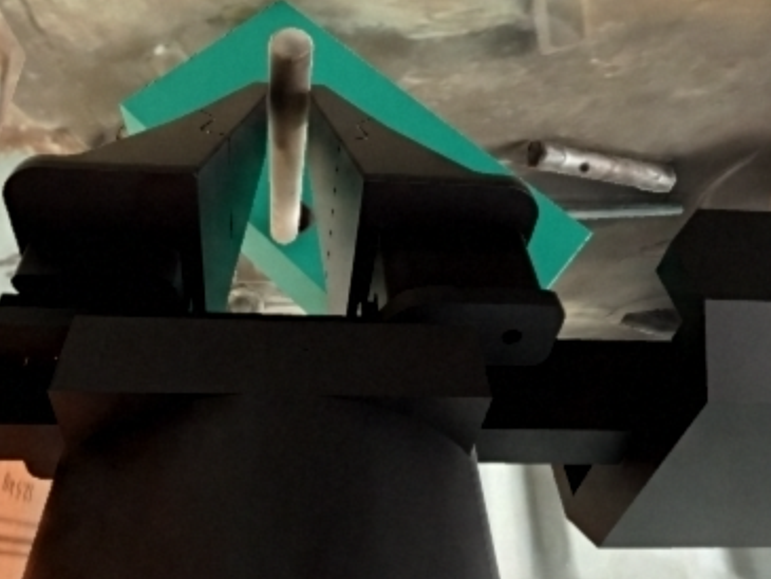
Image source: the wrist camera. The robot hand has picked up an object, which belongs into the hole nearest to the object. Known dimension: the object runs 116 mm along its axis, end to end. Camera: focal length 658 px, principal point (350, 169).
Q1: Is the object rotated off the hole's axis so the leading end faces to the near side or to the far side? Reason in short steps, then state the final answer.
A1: If it were straight, the object would be seen about 27° from end-on
It's seen about 22° from end-on
Its back end leans 27 - 22 = 5° to the near side, so its leading end points to the far side
Final answer: far side
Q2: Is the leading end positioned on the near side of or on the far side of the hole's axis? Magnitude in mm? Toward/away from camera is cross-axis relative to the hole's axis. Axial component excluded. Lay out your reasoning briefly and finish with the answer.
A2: Leading end at (284, 232), hole at (294, 217)
Gap along the axis ≈ 5.6 mm
Pushed straight in, it lands at (283, 239)
Its miss has a component of 22.6 px to the near side
Scale that way ≈ 2.28 px/mm
Offset = 22.6 / 2.28 = 9.9 mm
Final answer: 9.9 mm to the near side
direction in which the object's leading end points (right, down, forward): [-0.10, 0.46, 0.88]
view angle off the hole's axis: 28°
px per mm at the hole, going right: 2.5
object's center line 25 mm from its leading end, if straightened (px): (285, 200)
